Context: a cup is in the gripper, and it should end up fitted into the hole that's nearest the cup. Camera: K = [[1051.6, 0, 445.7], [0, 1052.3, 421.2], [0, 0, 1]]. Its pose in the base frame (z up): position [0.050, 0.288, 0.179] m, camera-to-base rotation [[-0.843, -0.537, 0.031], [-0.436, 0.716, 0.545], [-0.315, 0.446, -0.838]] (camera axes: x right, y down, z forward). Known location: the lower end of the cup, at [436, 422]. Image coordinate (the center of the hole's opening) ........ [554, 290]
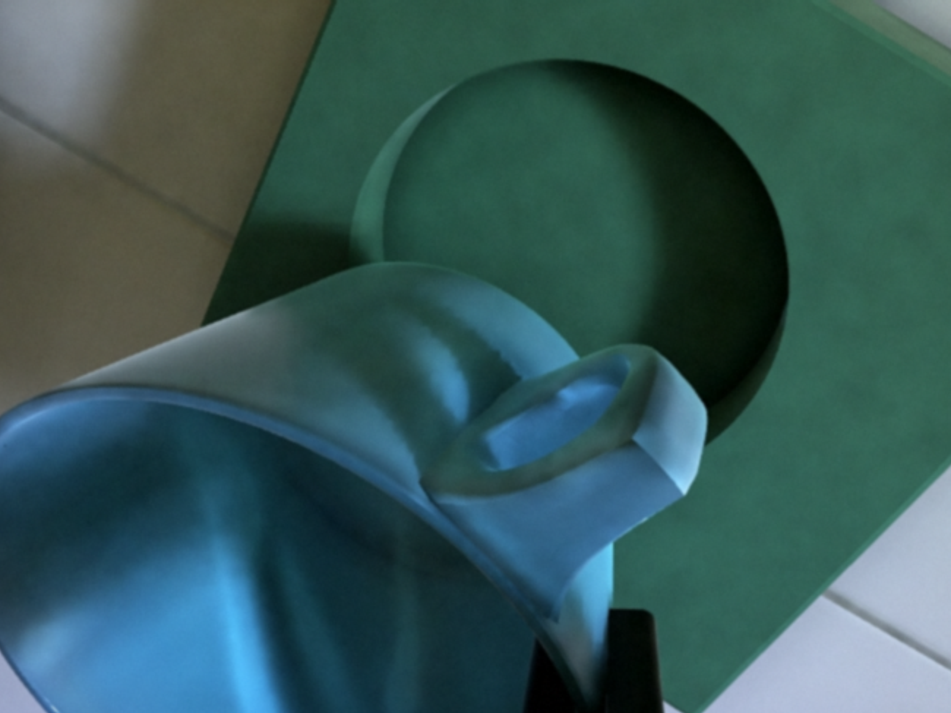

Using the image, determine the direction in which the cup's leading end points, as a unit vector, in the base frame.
[0.01, -0.16, -0.99]

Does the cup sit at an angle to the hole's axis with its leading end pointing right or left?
Right

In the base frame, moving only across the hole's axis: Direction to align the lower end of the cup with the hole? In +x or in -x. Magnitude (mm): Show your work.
Move right ≈ 18.3 mm, along [-0.89, -0.46, 0.00]
Move down in the image ≈ -23.8 mm, along [-0.46, 0.89, 0.00]
x: 18.3 × -0.89 + -23.8 × -0.46 = -5.3 mm
Answer: -x, 5.3 mm

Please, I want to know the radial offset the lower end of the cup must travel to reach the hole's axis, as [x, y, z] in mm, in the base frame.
[-5.3, -29.6, 0.0]

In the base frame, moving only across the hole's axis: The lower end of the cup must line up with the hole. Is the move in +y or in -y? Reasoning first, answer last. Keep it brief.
Move right ≈ 18.3 mm, along [-0.89, -0.46, 0.00]
Move down in the image ≈ -23.8 mm, along [-0.46, 0.89, 0.00]
y: 18.3 × -0.46 + -23.8 × 0.89 = -29.6 mm
Answer: -y

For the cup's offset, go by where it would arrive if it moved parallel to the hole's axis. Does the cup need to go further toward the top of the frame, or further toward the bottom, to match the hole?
Further toward the top

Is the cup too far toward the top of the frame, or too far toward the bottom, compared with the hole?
Too far toward the bottom

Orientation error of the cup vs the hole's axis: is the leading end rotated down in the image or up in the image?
Up

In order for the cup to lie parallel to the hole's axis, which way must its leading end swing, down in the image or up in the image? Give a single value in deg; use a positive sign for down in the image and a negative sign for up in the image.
8

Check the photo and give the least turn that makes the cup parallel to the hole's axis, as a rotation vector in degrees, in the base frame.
[9, 1, 0]

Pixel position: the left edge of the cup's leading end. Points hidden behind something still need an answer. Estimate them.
[276, 390]

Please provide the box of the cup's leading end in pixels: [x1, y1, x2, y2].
[275, 258, 615, 561]

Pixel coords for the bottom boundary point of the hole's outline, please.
[544, 481]

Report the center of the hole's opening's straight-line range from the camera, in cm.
18.6 cm

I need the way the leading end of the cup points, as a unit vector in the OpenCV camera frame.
[0.37, -0.56, 0.74]

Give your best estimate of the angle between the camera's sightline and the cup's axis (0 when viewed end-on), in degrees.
42 deg

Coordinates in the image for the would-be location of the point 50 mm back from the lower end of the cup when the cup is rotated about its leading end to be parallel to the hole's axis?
[322, 579]

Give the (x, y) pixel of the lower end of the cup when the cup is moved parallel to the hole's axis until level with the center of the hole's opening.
[454, 397]

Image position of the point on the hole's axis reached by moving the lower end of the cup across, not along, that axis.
[540, 311]
